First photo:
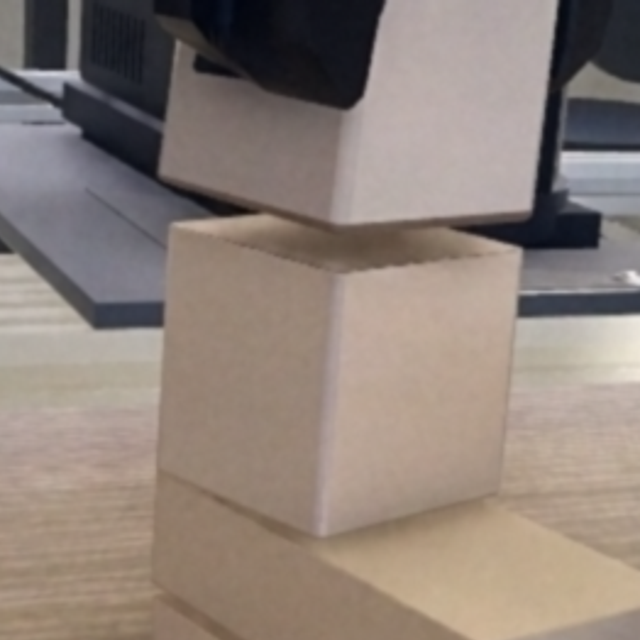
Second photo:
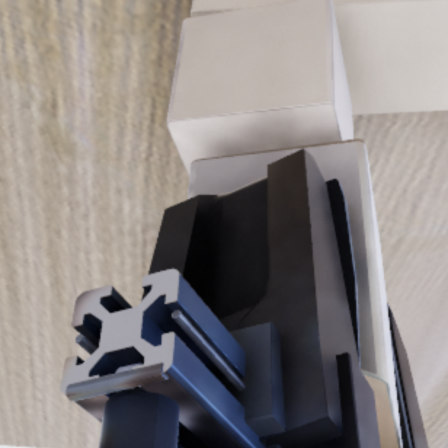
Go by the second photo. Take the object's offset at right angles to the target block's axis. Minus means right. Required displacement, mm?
4.2 mm
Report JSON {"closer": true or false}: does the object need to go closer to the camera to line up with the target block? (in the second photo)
{"closer": true}
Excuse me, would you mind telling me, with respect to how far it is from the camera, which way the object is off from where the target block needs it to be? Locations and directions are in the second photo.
Too far from the camera
